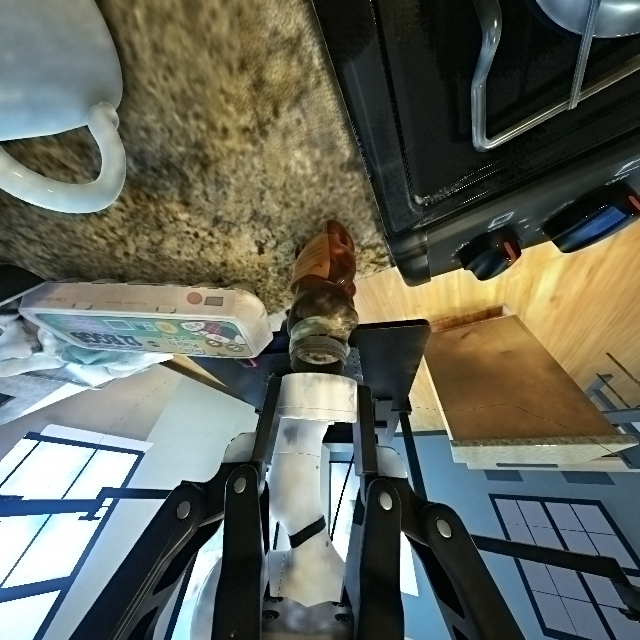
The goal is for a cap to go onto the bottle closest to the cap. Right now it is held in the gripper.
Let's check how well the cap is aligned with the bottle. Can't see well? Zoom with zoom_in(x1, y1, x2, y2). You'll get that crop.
zoom_in(270, 300, 390, 420)
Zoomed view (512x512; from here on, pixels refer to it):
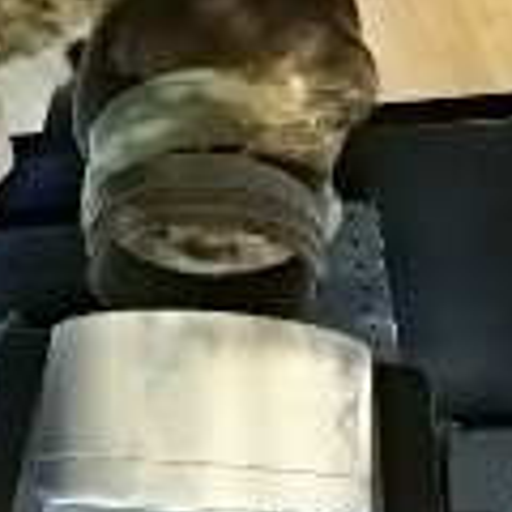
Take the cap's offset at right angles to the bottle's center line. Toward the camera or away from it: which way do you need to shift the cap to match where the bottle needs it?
Away
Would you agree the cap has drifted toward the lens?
Yes
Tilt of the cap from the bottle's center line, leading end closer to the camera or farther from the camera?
Closer
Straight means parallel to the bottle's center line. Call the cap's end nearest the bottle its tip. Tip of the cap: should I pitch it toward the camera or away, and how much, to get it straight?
Away, 14°
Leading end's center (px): [210, 346]
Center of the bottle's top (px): [203, 286]
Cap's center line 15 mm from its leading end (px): [202, 474]
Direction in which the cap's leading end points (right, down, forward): [0.06, -0.88, 0.47]
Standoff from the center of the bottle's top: 1.01 cm
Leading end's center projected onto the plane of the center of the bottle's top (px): [214, 276]
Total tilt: 14°
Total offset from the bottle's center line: 0.34 cm
